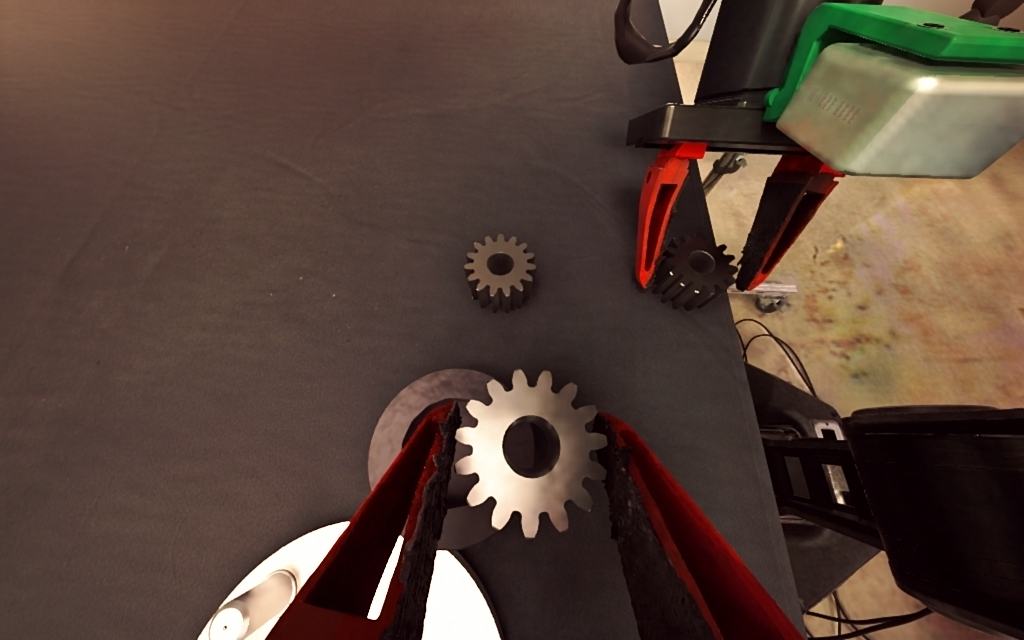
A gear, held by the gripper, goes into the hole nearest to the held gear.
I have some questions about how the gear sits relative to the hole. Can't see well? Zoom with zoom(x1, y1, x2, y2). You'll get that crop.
zoom(360, 220, 770, 630)
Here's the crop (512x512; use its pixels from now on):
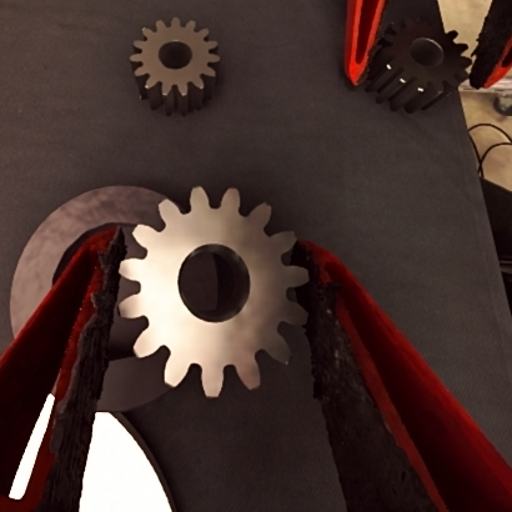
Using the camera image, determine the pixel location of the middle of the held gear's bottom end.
x=207, y=280
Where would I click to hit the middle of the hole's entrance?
x=115, y=287
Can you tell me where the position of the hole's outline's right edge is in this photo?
x=178, y=287
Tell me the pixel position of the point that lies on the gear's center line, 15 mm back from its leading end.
x=210, y=281
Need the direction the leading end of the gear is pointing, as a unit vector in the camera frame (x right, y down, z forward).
[-0.01, 0.37, 0.93]
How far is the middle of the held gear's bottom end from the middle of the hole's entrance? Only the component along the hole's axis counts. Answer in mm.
Unclear when looking along the axis: roughly 19 to 34 mm. A side view would help.
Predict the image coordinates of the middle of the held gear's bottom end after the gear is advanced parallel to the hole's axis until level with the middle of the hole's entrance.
x=203, y=279
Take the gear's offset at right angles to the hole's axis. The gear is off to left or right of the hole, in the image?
Right
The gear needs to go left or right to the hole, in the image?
Left
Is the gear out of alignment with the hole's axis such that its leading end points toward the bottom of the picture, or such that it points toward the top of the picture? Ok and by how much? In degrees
0°
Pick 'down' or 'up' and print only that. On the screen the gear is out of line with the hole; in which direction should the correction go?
down
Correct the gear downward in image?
Yes
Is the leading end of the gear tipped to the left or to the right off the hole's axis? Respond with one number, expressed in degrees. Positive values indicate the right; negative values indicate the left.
0
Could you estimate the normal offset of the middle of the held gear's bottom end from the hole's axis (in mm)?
30.2
